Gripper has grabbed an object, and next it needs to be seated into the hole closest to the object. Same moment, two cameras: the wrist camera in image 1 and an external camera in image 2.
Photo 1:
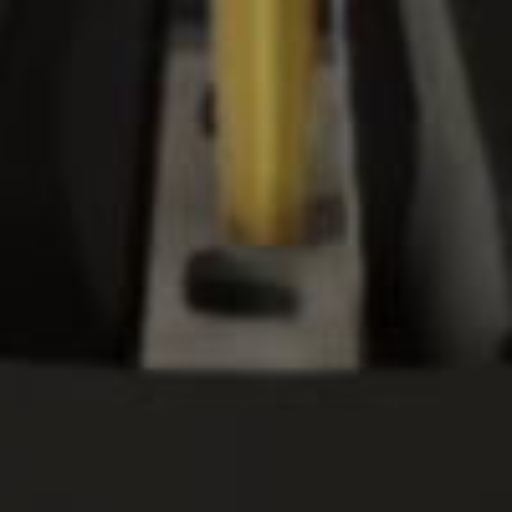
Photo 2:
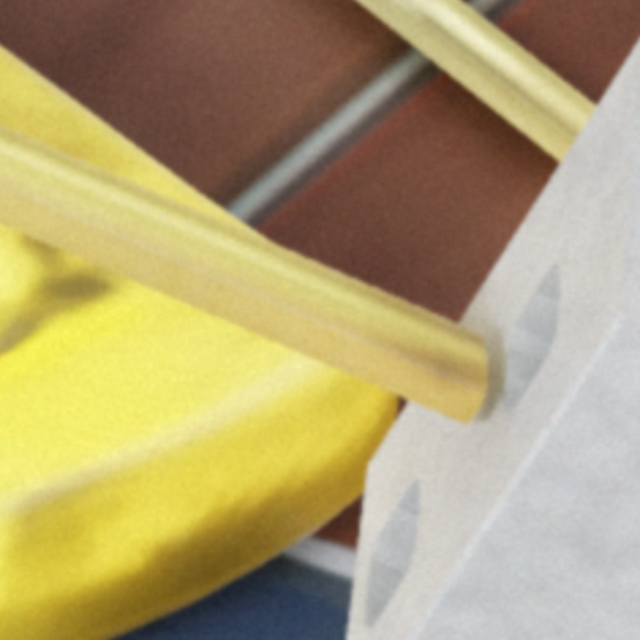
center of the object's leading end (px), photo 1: [262, 228]
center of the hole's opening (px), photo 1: [246, 283]
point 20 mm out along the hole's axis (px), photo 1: [263, 216]
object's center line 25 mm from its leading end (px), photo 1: [261, 144]
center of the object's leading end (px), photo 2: [473, 378]
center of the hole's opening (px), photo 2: [532, 338]
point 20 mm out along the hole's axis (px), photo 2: [325, 242]
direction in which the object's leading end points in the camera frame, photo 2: [0.88, 0.37, 0.31]
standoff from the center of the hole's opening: 2 mm
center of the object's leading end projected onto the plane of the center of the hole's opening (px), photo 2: [494, 388]
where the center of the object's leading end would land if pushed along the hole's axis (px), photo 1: [260, 235]

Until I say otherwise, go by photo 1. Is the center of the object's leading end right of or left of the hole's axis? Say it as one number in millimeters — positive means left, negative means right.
0

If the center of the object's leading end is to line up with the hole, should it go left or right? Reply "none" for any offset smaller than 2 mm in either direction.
none

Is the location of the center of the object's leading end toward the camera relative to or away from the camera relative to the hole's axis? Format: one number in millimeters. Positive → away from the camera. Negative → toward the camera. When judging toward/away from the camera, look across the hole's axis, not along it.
7

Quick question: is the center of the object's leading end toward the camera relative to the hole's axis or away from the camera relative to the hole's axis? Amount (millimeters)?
7 mm away

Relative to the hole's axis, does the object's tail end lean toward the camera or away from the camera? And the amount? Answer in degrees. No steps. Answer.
3° toward

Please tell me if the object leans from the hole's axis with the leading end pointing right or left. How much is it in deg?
6° right

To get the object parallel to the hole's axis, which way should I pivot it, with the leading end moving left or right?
left

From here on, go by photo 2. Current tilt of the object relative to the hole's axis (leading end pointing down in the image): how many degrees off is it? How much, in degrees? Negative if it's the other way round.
-1

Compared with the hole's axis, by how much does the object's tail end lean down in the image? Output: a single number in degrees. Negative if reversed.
1
